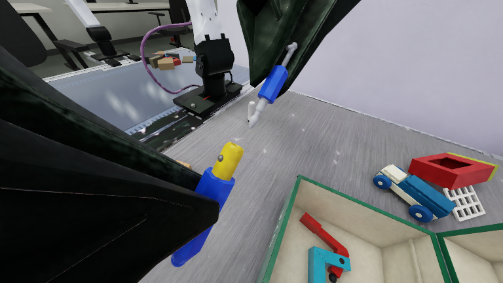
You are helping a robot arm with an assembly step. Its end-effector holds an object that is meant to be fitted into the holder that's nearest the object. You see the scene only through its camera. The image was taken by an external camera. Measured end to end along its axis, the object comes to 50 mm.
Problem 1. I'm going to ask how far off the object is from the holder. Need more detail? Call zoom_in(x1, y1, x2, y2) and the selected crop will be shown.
zoom_in(200, 60, 320, 180)
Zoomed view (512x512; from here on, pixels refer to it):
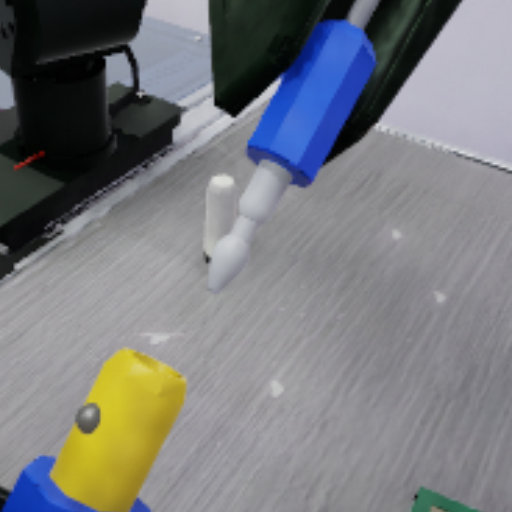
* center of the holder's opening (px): (154, 365)
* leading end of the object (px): (211, 291)
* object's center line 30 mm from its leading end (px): (328, 73)
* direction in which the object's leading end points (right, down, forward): [-0.47, 0.88, 0.02]
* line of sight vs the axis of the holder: 84°
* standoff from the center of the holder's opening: 11.4 mm
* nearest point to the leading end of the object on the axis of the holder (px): (195, 284)
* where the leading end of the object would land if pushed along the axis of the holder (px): (169, 374)
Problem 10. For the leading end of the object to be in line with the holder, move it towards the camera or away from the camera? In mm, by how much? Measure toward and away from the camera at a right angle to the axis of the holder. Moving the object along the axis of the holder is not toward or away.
Can't tell exactly from this view: probably between 3.0 mm towards and 12.0 mm away. A closer look or another angle would help.
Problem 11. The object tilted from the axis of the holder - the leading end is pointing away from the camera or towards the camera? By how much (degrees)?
0°
